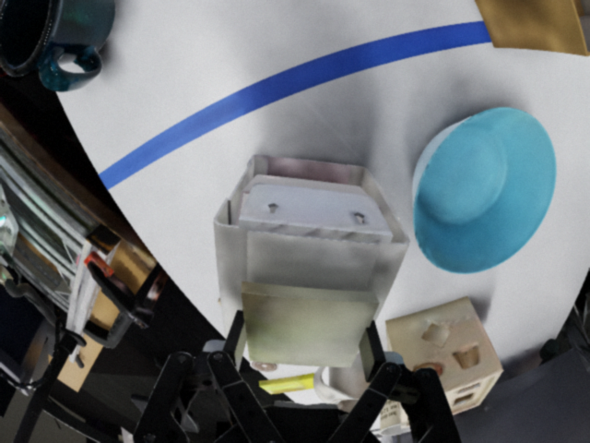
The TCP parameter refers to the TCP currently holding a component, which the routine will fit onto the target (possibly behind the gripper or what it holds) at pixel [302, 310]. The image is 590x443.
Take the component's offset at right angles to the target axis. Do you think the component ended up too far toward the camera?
No
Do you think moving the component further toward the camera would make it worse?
No
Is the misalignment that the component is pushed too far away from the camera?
Yes
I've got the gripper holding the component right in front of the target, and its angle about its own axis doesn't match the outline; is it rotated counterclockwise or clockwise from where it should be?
It's rotated 2° counterclockwise from where it should be.
